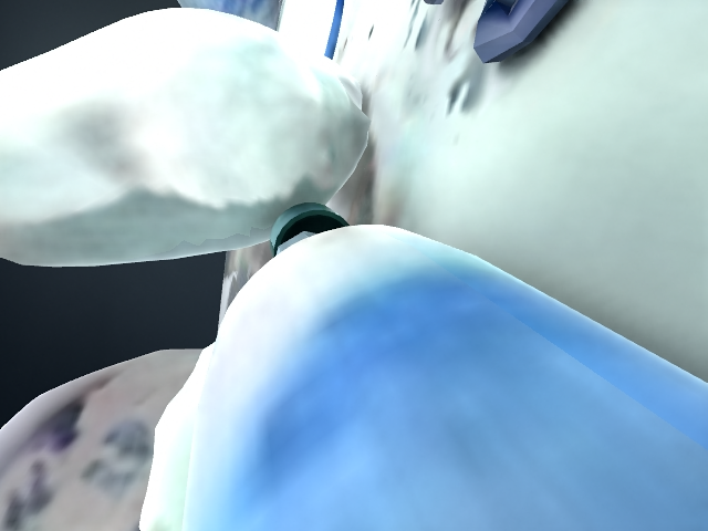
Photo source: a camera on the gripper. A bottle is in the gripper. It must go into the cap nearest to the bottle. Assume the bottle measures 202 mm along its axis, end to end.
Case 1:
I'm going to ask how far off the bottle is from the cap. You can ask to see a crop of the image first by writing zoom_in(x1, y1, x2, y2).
zoom_in(170, 140, 530, 500)
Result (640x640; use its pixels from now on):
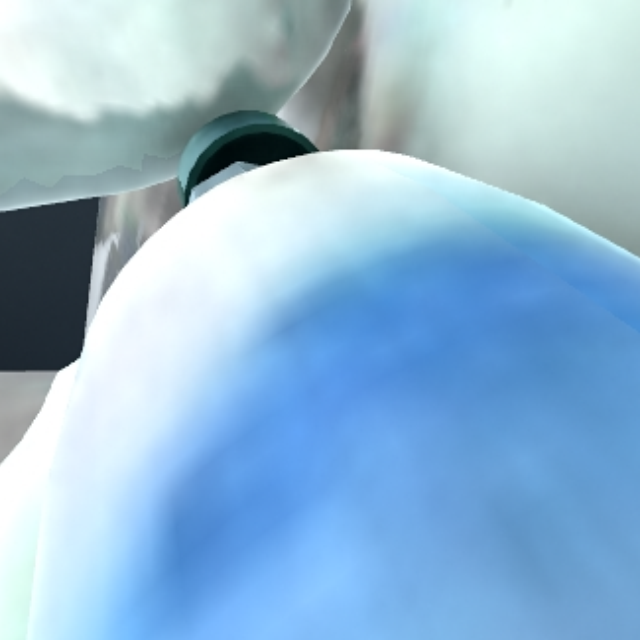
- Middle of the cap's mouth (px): [260, 197]
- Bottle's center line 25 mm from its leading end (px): [275, 276]
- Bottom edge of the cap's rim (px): [264, 256]
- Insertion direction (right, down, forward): [-0.36, -0.39, 0.85]
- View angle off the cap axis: 26°
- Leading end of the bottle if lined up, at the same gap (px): [264, 201]
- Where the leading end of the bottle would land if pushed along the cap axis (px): [242, 217]
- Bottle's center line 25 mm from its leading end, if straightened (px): [278, 275]
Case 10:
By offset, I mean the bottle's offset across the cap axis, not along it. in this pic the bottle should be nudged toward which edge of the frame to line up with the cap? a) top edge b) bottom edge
a
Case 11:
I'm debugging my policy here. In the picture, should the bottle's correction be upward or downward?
Upward
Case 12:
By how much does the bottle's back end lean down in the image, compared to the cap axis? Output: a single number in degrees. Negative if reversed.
1
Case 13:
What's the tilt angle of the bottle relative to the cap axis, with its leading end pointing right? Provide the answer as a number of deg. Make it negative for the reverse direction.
1
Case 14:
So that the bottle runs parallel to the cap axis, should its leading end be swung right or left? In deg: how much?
1° left
